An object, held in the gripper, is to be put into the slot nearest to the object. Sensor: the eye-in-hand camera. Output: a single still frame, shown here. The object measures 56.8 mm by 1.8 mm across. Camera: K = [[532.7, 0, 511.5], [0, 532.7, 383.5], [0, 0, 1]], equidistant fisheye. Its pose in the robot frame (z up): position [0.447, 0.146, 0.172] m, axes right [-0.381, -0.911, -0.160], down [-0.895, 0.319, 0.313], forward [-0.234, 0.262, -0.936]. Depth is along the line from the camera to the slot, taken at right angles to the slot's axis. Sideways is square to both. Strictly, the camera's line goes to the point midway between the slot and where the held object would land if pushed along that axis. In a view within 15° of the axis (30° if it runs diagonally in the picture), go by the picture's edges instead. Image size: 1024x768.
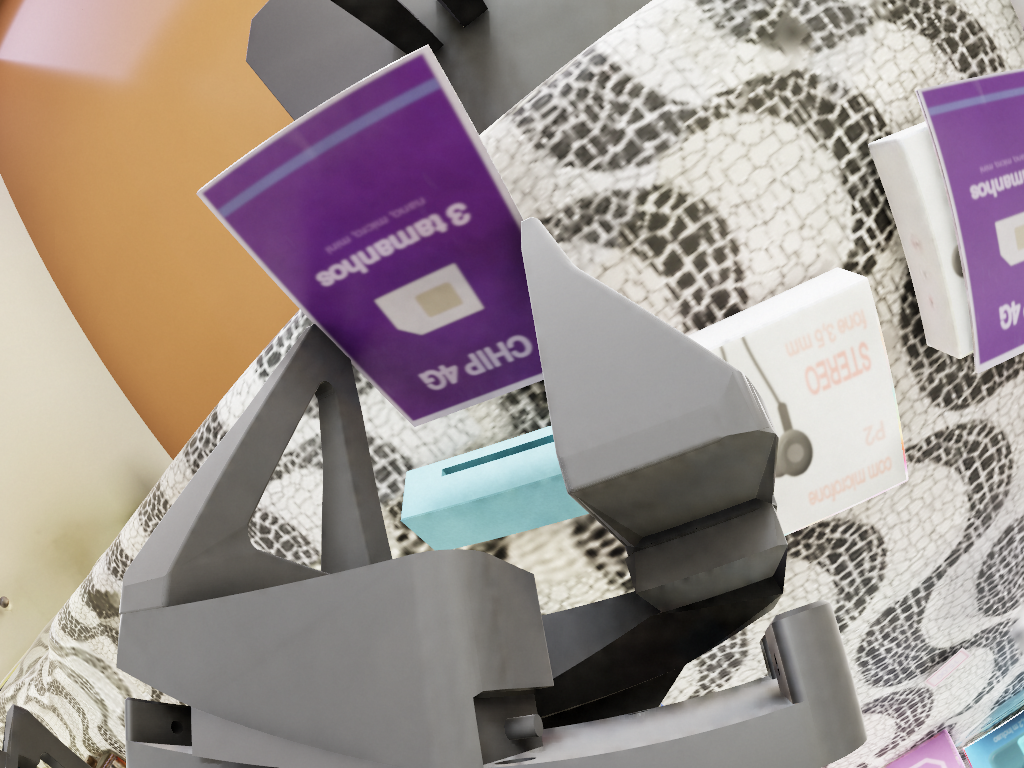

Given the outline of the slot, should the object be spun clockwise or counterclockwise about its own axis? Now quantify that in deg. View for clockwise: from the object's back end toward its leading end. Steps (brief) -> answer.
Across its leading end, its midline runs from (414, 424) to (593, 358)
Matched to the slot, that would run from (414, 423) to (593, 360)
So it's rolled about 1° counterclockwise
So: 1° clockwise

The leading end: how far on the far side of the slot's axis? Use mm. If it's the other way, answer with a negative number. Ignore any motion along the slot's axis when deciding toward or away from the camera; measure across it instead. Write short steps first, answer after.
Leading end at (499, 393), slot at (520, 448)
Gap along the axis ≈ 25.8 mm
Pushed straight in, it lands at (534, 446)
Its miss has a component of 5.8 px towards the camera
Scale that way ≈ 2.24 px/mm
Offset = 5.8 / 2.24 = 2.6 mm
So: -2.6

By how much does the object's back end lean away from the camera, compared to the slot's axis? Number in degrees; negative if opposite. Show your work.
If it were straight, the object would be seen about 51° from end-on
It's seen about 45° from end-on
Its back end leans 51 - 45 = 6° towards the camera, so its leading end points away from the camera
So: -6

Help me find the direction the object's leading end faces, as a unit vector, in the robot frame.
[-0.84, 0.00, -0.55]

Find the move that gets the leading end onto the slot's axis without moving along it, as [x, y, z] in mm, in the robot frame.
[0.4, 4.8, -0.7]

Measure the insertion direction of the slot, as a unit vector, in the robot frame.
[-0.89, 0.00, -0.45]

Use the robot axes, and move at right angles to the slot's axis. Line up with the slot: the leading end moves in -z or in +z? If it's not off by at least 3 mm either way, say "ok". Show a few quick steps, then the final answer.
Move right ≈ -4.1 mm, along [0.18, -0.92, -0.35]
Move away from the camera ≈ 2.6 mm, along [0.41, 0.39, -0.82]
z: -4.1 × -0.35 + 2.6 × -0.82 = -0.7 mm
So: ok

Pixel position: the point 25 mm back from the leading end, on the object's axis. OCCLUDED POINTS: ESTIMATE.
(457, 337)

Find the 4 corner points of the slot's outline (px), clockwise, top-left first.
(441, 469), (605, 416), (607, 424), (441, 476)

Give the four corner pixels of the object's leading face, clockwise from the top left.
(414, 422), (592, 356), (593, 361), (414, 427)

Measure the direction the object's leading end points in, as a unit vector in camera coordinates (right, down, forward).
[0.41, 0.58, 0.71]

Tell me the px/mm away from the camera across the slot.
2.2

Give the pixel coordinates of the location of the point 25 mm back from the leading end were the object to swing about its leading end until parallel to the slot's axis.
(458, 330)
